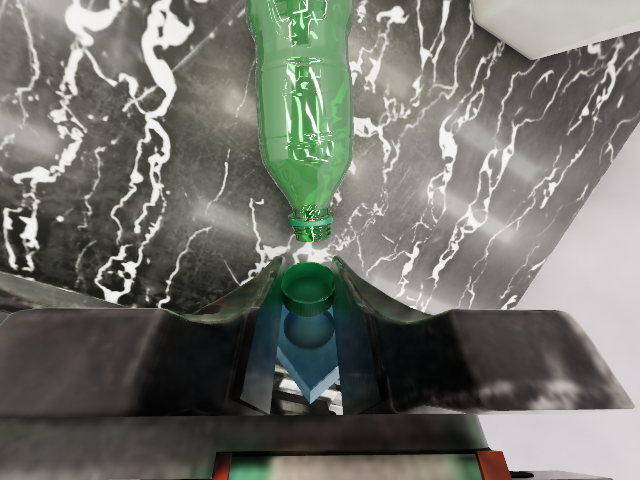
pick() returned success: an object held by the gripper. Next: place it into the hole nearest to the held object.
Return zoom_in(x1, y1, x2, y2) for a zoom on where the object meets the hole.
zoom_in(230, 270, 390, 430)
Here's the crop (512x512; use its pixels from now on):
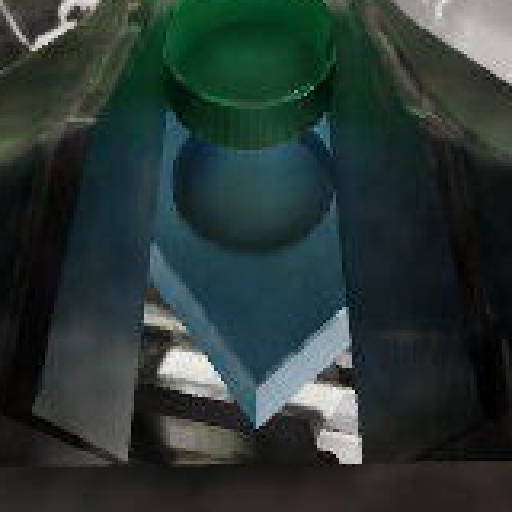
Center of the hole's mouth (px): (253, 174)
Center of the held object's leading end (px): (250, 83)
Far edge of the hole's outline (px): (253, 108)
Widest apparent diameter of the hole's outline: 165 px
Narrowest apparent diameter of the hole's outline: 143 px
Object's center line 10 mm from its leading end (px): (250, 45)
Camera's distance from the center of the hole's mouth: 17.8 cm
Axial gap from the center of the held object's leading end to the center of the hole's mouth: 3.50 cm
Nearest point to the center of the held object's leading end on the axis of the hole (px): (253, 60)
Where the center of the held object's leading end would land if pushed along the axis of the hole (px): (250, 197)
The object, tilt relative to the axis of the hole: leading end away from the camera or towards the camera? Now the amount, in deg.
Away, 1.8°
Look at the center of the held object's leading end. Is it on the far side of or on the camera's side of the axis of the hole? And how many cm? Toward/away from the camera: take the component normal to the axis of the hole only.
Camera's side, 0.52 cm
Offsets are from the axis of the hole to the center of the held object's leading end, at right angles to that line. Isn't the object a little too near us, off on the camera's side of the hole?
Yes
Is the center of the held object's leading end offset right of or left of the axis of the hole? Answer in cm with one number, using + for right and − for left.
-0.06
